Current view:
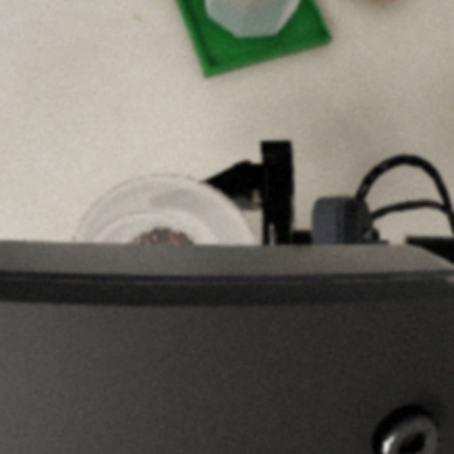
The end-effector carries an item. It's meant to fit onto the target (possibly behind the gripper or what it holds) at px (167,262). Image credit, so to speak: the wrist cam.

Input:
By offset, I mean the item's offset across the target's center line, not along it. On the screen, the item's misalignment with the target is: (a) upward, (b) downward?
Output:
(b) downward
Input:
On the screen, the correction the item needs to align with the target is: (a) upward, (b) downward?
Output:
(a) upward
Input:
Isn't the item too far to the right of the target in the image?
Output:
No
